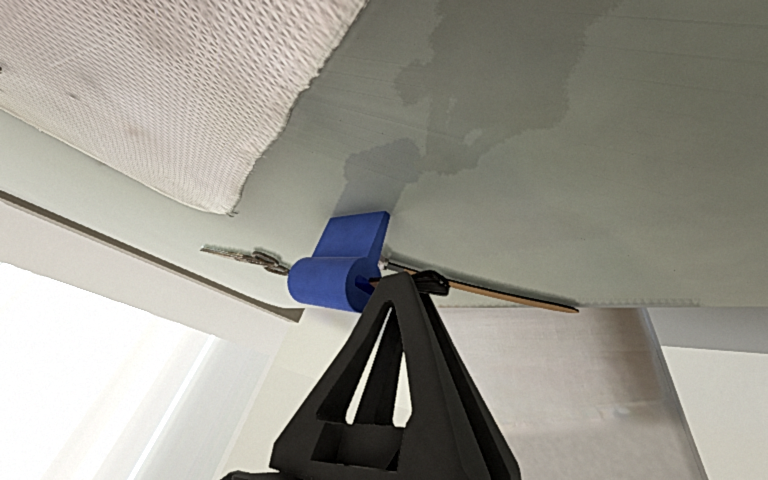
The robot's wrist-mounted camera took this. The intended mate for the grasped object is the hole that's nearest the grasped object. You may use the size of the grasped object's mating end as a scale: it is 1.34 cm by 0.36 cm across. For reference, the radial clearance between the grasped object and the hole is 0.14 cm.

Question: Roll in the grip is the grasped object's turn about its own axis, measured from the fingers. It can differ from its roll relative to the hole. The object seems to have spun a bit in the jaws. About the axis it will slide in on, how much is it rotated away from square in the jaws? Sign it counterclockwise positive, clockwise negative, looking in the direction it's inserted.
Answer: -6°
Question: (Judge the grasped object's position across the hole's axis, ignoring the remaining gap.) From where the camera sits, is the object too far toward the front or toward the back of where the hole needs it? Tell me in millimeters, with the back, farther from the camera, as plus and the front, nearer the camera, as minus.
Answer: +4.9 mm
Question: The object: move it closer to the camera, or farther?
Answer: Closer
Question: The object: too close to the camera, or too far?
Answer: Too far
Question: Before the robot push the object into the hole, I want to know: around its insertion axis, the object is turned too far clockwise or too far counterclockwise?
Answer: Too far clockwise
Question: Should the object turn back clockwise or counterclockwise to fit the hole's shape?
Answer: counterclockwise
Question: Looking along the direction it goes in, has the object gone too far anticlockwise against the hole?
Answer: No
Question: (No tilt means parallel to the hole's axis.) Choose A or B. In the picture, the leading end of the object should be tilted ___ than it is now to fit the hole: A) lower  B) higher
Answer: B
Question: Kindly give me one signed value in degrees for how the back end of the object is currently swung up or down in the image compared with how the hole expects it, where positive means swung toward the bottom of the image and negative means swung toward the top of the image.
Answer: -5°
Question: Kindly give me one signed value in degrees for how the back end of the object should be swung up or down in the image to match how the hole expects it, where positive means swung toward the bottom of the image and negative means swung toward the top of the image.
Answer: +5°
